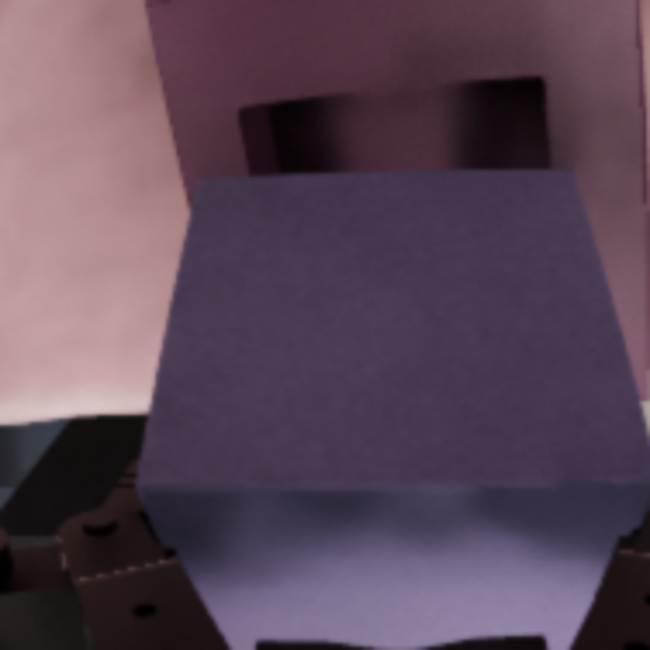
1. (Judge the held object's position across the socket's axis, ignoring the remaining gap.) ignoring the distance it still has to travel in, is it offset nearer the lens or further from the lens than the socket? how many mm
further from the lens, 5 mm
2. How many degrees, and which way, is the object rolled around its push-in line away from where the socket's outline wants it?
8° clockwise.
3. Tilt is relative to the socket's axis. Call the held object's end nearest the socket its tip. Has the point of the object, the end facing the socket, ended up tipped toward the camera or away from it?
Toward the camera
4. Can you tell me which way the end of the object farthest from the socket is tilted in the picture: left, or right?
Right
